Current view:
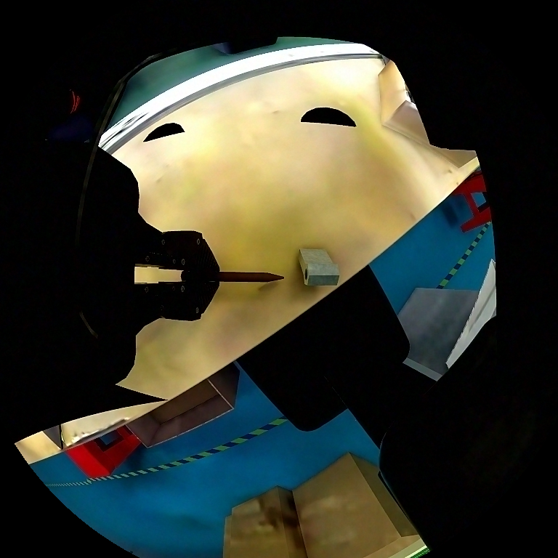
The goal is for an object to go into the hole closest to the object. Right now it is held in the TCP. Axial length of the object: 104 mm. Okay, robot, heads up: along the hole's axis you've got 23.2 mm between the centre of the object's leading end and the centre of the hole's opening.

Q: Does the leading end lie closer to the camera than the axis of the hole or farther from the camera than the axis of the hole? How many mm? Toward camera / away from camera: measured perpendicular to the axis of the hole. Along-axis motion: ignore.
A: Unclear from this view: somewhere between 15.0 mm closer and 3.0 mm farther. I'd look again from closer, or from another side.
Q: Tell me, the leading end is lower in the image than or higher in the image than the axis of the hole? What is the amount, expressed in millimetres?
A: lower, 3.6 mm
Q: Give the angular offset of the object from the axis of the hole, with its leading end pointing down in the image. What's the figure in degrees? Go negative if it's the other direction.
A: 1
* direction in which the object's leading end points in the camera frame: [0.99, 0.02, 0.17]
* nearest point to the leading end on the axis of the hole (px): (283, 274)
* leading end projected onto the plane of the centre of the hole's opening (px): (306, 277)
